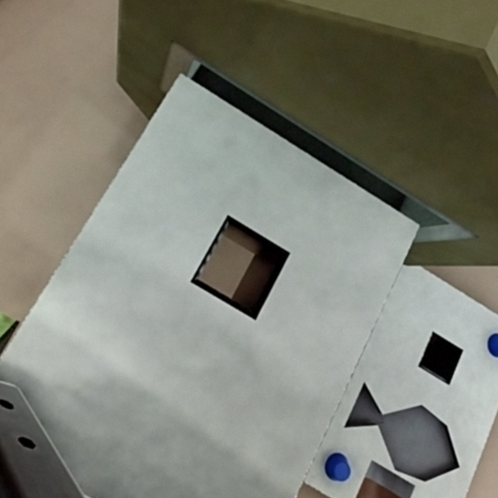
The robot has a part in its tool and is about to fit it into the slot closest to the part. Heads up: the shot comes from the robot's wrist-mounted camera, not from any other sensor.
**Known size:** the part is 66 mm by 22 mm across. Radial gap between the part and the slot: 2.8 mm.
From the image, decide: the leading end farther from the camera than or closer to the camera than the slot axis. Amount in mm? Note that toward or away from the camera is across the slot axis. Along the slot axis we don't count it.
Closer, 3.9 mm
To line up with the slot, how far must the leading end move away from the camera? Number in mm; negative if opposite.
3.9
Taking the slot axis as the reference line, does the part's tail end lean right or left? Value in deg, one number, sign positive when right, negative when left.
1
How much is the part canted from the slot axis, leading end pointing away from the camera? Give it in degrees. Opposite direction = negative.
-1
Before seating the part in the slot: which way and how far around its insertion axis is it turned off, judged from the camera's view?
clockwise 2°
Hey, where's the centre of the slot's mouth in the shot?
(302, 155)
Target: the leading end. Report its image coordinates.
(286, 159)
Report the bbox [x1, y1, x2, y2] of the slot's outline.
[178, 59, 450, 231]
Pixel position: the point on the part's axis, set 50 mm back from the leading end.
(186, 343)
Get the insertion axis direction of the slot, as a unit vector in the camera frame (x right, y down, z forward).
[0.50, -0.83, 0.25]
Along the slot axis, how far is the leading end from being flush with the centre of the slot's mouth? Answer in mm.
4.3 mm
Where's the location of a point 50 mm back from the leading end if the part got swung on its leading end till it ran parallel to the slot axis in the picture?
(184, 342)
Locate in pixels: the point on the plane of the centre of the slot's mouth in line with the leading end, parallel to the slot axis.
(294, 145)
